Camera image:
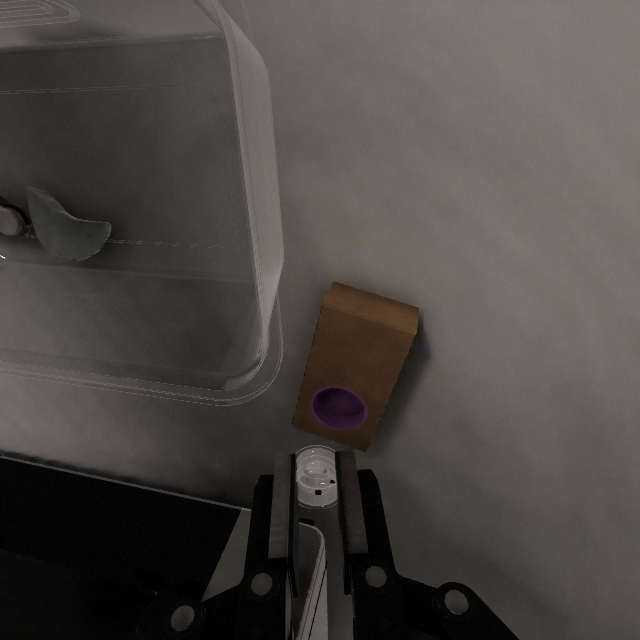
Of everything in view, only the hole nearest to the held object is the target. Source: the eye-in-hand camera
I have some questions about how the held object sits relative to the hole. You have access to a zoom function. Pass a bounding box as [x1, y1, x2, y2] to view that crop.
[240, 360, 390, 510]
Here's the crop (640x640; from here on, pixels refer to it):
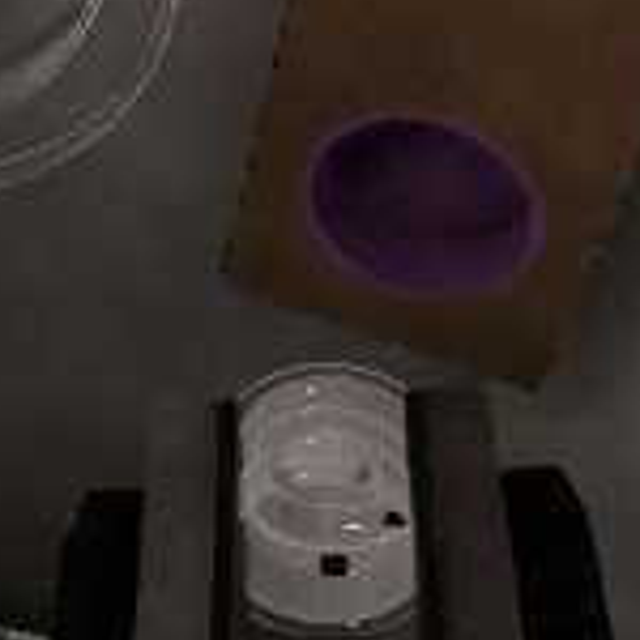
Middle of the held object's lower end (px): (333, 442)
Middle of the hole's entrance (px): (420, 209)
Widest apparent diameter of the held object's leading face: 231 px
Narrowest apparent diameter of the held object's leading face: 168 px
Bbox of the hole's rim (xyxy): [312, 120, 531, 292]
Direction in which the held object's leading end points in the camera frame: [0.05, -0.46, 0.89]
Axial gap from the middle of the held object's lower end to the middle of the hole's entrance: 25.9 mm
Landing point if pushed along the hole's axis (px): (399, 230)
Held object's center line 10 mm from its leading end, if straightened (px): (302, 541)
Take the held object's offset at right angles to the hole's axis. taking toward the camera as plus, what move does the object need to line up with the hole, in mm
+3.5 mm
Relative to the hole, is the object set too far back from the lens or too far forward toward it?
Too far back from the lens, 3.5 mm.
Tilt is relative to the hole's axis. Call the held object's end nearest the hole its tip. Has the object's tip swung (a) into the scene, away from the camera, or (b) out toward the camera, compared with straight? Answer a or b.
a
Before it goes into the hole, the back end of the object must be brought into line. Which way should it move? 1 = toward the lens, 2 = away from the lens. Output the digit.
2
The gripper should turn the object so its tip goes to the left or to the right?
So the tip goes to the right.
